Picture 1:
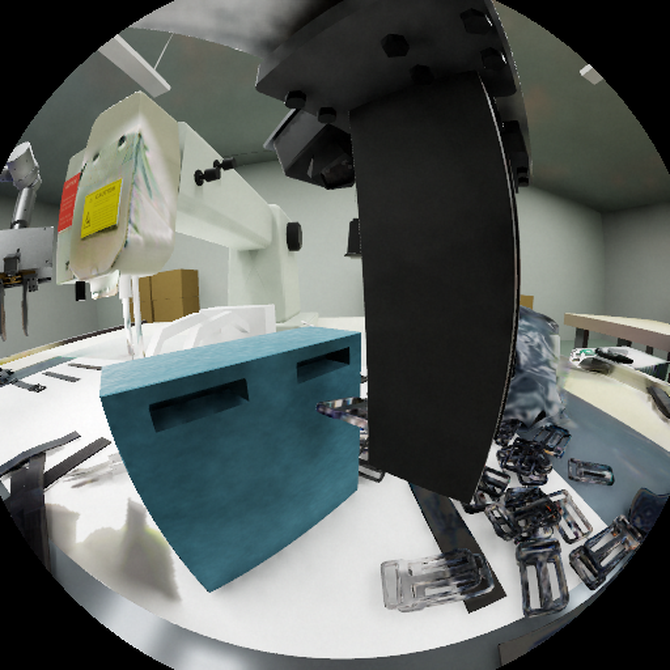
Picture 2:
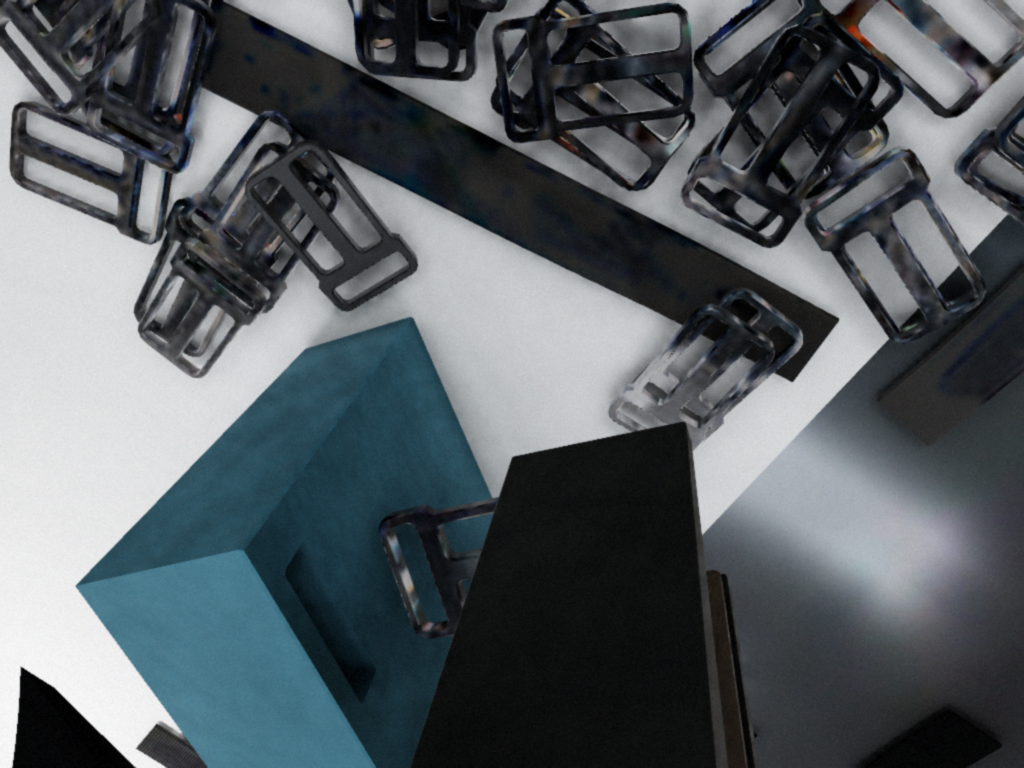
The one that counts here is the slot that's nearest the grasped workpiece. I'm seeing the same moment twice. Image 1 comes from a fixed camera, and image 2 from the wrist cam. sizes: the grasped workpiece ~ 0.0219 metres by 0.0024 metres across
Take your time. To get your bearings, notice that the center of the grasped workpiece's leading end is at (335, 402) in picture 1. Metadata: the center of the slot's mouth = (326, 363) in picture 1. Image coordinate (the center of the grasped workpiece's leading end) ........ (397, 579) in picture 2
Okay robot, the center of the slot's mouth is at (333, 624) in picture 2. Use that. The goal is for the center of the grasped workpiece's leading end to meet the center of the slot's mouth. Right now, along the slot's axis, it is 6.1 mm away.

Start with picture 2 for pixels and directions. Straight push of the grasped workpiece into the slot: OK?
No. Roll the grasped workpiece 14° counterclockwise, as seen from its tail end. Move the grasped workpiece 5.0 mm down in the image and 10.9 mm towards the camera. Then push it straight in.
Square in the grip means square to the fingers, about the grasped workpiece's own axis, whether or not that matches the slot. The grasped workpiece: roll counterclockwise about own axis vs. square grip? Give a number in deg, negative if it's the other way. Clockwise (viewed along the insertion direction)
-15
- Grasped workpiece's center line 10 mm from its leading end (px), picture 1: (360, 410)
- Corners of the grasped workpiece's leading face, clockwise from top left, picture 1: (313, 402), (354, 395), (353, 401), (312, 409)
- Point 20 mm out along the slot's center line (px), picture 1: (376, 375)
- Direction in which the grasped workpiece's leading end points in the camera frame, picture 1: [-0.76, -0.11, 0.64]
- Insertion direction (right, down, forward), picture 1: [-0.76, -0.11, 0.64]
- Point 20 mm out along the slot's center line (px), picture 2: (452, 603)
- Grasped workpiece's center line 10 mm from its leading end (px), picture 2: (453, 568)
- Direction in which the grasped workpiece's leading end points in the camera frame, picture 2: [-0.92, 0.25, 0.29]
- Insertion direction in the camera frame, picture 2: [-0.93, 0.24, 0.29]
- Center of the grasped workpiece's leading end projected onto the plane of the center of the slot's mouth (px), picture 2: (365, 585)
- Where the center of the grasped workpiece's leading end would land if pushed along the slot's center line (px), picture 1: (322, 397)
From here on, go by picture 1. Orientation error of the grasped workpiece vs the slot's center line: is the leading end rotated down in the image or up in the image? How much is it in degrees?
0°
